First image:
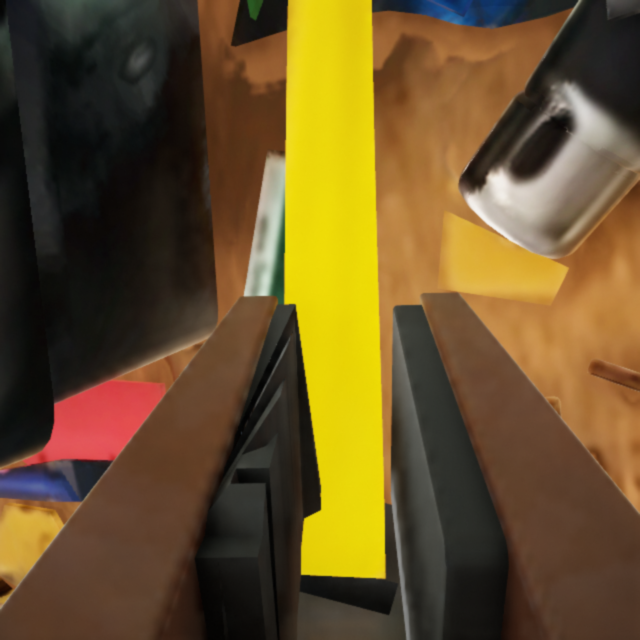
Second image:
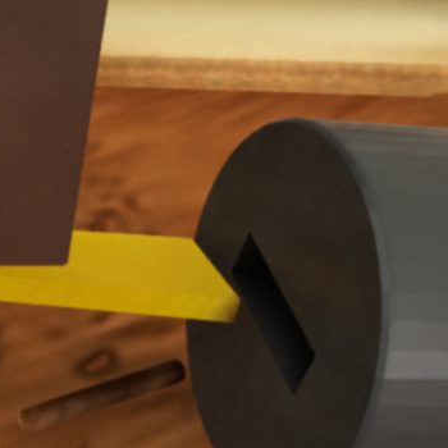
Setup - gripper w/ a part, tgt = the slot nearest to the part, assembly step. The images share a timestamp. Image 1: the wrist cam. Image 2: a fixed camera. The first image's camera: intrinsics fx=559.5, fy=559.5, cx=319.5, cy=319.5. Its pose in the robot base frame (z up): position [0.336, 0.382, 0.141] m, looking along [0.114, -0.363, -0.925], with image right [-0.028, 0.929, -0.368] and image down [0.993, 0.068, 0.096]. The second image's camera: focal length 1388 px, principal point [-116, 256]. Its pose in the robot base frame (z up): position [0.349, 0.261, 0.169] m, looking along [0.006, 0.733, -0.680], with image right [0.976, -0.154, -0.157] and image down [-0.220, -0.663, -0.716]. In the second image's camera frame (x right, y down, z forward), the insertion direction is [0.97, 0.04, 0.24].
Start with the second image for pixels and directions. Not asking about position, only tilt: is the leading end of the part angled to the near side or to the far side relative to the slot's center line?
Near side
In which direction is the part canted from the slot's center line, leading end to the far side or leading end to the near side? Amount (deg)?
4° to the near side
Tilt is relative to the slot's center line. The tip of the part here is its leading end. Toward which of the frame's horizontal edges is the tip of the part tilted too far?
Toward the bottom edge
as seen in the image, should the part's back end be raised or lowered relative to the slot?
it should be lowered.
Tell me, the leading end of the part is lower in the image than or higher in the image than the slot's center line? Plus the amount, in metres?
0.003 m higher
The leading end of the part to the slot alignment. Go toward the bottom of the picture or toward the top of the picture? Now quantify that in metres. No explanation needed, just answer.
0.003 m down
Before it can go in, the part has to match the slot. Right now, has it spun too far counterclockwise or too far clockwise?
counterclockwise
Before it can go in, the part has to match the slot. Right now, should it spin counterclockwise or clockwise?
clockwise
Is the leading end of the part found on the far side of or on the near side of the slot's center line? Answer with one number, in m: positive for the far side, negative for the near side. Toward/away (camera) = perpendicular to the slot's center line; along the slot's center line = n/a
-0.001
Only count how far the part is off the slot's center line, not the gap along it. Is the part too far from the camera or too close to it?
Too close to the camera, by 1 mm.
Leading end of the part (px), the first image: [333, 569]
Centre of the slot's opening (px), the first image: [337, 584]
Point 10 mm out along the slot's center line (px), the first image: [331, 538]
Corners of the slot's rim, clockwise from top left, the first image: [291, 557], [398, 583], [389, 615], [277, 585]
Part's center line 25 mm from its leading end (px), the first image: [333, 431]
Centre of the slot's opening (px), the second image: [270, 311]
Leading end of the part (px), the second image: [212, 278]
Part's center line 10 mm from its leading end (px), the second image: [117, 271]
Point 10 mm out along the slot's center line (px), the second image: [181, 308]
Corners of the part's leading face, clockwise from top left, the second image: [191, 237], [241, 299], [235, 322], [185, 259]
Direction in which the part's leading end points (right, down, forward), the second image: [0.98, 0.08, 0.16]
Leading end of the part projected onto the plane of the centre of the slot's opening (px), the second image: [277, 280]
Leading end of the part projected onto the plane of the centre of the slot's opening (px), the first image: [337, 603]
